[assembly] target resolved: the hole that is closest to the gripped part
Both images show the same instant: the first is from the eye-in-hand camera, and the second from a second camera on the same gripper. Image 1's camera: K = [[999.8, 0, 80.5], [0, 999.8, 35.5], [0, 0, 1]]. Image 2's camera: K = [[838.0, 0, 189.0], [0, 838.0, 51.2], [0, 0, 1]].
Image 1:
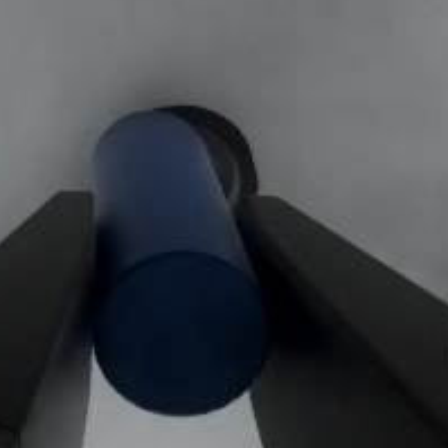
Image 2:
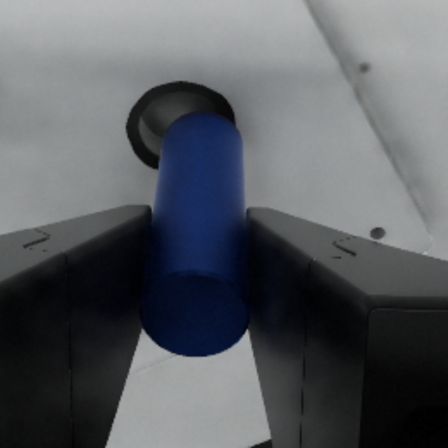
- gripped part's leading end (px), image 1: (149, 165)
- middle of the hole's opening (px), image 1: (178, 182)
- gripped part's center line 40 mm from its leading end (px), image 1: (173, 288)
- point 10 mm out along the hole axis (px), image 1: (181, 201)
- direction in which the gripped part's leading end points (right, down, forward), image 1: [0.01, -0.18, 0.98]
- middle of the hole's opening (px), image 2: (181, 128)
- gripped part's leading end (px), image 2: (202, 145)
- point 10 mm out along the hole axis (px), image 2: (182, 157)
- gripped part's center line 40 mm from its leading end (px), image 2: (196, 274)
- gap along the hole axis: 2 mm
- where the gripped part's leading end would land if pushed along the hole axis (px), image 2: (202, 139)
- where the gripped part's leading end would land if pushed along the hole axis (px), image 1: (149, 162)
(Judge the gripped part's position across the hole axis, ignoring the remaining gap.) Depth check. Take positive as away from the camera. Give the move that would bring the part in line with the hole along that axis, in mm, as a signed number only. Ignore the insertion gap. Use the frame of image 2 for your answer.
-3
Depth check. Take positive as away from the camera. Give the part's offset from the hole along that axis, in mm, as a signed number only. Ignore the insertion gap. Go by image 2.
+3
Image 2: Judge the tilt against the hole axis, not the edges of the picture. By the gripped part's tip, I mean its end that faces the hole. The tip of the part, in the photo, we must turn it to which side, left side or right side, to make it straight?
left
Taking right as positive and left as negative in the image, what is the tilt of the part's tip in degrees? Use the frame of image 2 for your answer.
3°
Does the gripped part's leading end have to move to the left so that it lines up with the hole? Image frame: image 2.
yes
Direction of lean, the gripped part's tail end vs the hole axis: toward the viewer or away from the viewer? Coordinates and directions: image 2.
toward
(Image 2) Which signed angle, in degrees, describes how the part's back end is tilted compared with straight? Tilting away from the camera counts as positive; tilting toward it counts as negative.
-5°
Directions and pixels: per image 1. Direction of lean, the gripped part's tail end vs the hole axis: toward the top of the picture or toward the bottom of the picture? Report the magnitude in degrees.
down, 5°
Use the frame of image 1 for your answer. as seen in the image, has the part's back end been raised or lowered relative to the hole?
it's been lowered.
